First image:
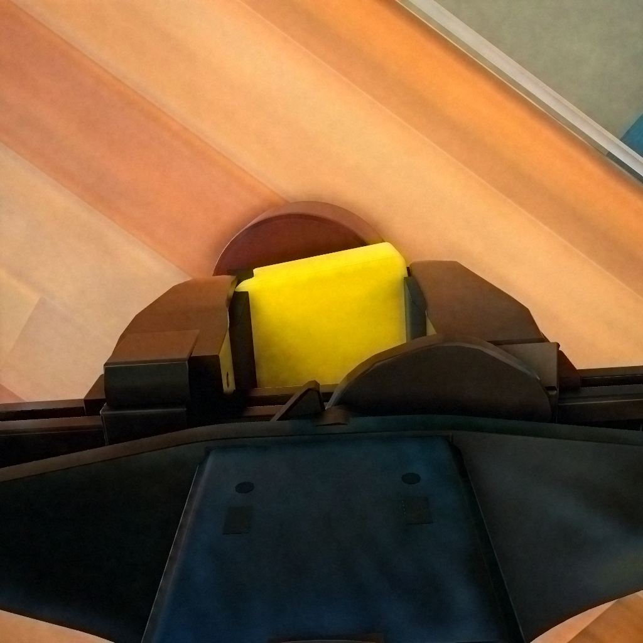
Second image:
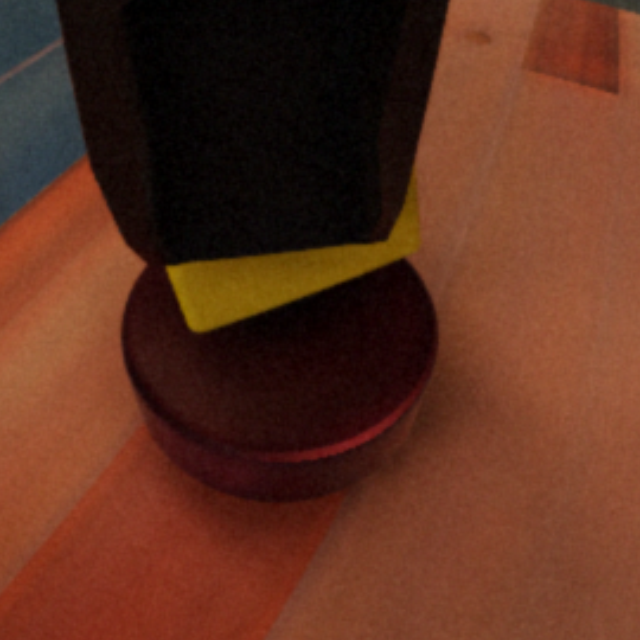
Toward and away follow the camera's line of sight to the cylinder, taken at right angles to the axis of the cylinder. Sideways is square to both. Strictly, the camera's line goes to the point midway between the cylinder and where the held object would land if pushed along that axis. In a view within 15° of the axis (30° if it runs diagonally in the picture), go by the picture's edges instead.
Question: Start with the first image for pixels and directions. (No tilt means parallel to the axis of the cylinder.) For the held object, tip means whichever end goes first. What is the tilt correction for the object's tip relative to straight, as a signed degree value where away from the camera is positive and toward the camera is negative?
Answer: -13°
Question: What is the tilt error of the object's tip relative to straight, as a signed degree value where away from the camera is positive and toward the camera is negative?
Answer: +13°
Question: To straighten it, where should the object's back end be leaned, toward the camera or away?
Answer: It should be leaned away from the camera.
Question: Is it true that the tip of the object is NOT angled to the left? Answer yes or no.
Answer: no
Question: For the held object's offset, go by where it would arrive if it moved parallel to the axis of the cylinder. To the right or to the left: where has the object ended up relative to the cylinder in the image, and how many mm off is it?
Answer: To the right, 8.0 mm
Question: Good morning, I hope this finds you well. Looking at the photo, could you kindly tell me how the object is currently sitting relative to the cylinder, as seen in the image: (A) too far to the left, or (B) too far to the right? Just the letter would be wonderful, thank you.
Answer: B
